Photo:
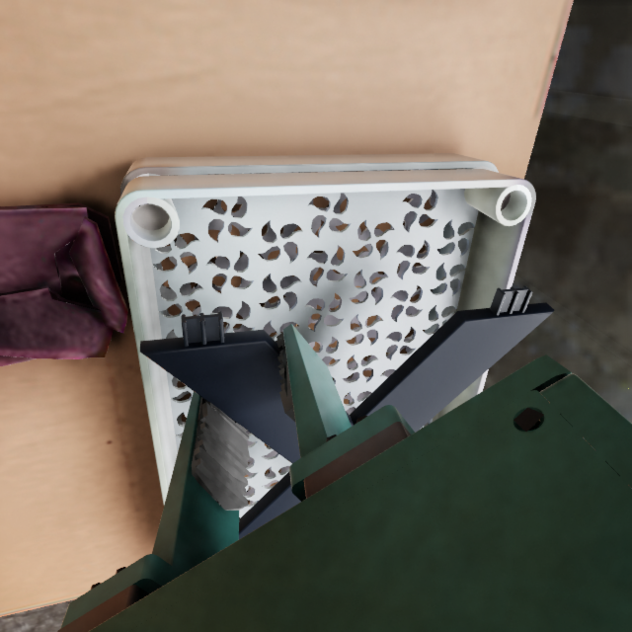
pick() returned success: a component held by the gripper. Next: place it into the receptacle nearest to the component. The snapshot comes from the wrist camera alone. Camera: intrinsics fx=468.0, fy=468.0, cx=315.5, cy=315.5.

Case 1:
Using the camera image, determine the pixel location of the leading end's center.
(342, 451)

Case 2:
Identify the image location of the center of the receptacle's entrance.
(331, 454)

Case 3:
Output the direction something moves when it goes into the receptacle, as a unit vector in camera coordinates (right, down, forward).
[-0.29, -0.49, 0.83]

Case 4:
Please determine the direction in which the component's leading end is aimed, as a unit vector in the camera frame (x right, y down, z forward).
[-0.25, -0.59, 0.77]

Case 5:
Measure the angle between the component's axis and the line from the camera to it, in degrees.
56 degrees

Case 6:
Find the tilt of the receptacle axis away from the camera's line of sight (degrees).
50 degrees

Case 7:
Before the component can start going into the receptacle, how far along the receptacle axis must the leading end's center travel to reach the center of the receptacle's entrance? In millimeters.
23 mm

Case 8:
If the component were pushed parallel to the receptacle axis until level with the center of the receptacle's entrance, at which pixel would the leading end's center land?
(326, 417)

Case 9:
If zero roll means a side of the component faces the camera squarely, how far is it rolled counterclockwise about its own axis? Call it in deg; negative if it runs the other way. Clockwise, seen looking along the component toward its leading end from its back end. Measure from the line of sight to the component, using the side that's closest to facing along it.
-18

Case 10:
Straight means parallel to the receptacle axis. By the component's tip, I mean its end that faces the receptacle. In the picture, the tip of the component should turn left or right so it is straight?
left

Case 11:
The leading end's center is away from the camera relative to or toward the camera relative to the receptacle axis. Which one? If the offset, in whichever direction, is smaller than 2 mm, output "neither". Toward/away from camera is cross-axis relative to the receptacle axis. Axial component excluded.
toward

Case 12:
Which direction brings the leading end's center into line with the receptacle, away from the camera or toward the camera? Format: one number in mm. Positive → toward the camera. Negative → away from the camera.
-26

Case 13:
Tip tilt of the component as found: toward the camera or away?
As found, the tip is tilted 5° toward the camera.

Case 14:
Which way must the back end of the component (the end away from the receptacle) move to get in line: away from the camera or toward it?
Toward it
